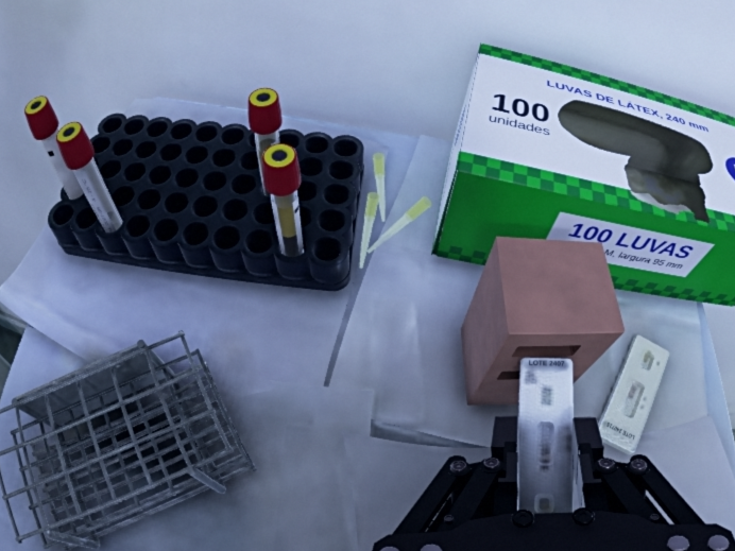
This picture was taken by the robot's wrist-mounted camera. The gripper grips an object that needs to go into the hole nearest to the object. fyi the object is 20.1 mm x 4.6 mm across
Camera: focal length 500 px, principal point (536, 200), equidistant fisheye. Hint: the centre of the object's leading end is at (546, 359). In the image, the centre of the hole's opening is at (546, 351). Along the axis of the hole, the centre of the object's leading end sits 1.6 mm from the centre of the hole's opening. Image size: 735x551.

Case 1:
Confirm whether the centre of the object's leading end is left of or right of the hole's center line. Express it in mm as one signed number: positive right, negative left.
-0.5
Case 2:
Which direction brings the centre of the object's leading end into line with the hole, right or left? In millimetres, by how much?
right, 0.5 mm
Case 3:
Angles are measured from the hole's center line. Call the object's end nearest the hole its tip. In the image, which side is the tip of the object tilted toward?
Right
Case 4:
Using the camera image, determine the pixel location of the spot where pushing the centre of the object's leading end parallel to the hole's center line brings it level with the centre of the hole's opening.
(545, 356)
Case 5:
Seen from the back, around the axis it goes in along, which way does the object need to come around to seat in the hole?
Clockwise
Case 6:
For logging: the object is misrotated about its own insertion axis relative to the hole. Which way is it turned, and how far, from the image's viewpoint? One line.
counterclockwise 16 degrees
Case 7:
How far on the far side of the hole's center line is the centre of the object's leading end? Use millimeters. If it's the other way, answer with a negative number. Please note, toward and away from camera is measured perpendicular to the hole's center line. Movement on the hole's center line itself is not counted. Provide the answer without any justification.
4.7
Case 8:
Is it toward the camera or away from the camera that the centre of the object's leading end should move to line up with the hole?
toward
